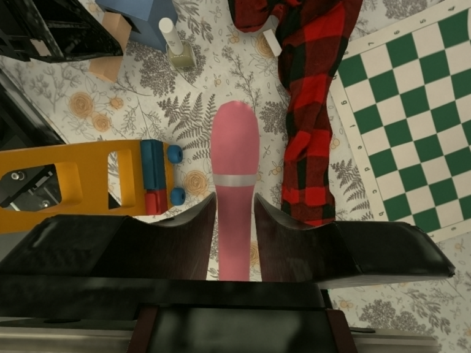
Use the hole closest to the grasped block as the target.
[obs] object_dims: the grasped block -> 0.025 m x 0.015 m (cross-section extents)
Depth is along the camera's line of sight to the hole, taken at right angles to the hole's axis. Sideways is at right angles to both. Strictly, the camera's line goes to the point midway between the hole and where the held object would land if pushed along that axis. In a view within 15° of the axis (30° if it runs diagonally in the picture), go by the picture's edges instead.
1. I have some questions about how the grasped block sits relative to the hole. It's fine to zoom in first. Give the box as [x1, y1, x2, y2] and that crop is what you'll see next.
[60, 0, 170, 110]
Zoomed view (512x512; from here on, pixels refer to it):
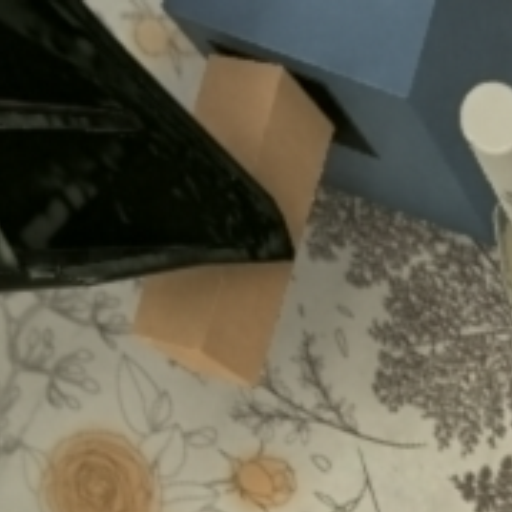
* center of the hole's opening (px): (298, 102)
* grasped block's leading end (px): (273, 91)
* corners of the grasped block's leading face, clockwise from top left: (208, 52), (282, 64), (336, 127), (266, 114)
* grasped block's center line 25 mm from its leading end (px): (247, 182)
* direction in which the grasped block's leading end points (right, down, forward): [0.33, -0.94, -0.05]
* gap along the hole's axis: 2 mm
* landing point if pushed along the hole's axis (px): (275, 83)
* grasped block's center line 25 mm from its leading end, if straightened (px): (248, 184)
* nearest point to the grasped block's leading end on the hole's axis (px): (296, 110)
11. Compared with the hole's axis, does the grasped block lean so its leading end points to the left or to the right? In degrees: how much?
1° right
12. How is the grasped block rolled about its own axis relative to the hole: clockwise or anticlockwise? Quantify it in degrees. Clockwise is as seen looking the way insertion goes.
11° anticlockwise
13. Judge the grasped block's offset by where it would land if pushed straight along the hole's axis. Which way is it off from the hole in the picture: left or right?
Left
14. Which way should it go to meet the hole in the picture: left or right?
Right
